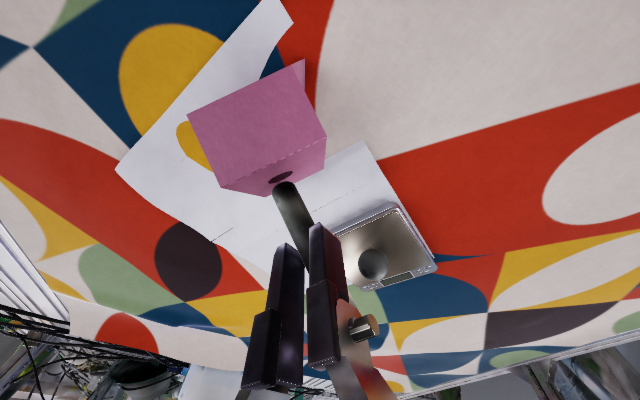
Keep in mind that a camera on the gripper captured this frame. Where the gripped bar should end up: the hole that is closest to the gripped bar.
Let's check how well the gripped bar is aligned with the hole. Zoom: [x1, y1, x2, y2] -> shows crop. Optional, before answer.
[240, 150, 350, 260]
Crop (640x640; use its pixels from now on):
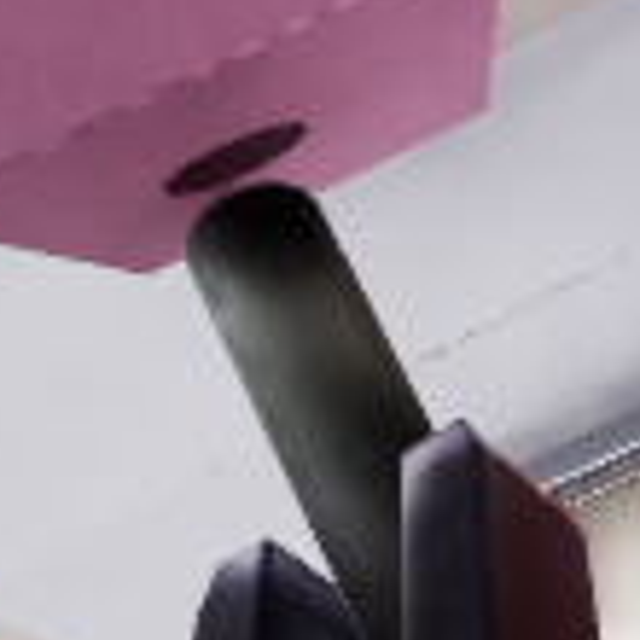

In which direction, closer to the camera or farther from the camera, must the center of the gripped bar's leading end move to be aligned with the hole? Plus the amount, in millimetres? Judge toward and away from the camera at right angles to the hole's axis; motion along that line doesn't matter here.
Unclear from this view: probably between 9 mm closer and 3 mm farther. A closer look or another angle would help.

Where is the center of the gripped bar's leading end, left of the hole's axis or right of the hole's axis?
left

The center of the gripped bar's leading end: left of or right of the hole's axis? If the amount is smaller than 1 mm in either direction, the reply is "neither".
left

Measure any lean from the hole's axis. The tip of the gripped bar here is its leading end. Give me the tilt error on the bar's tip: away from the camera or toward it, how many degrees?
Away from the camera, 12°

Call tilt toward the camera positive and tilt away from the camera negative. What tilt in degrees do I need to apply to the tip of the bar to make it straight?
+12°

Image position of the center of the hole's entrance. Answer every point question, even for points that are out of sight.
(236, 160)

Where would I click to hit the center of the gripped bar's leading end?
(236, 199)

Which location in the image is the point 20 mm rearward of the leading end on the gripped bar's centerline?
(316, 362)

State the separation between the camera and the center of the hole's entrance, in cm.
12.8 cm

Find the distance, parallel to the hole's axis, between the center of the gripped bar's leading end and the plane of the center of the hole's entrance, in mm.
3 mm

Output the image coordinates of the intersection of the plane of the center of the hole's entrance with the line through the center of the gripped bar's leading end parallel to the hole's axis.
(223, 172)

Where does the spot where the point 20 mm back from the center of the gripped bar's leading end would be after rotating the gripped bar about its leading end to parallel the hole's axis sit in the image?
(318, 368)
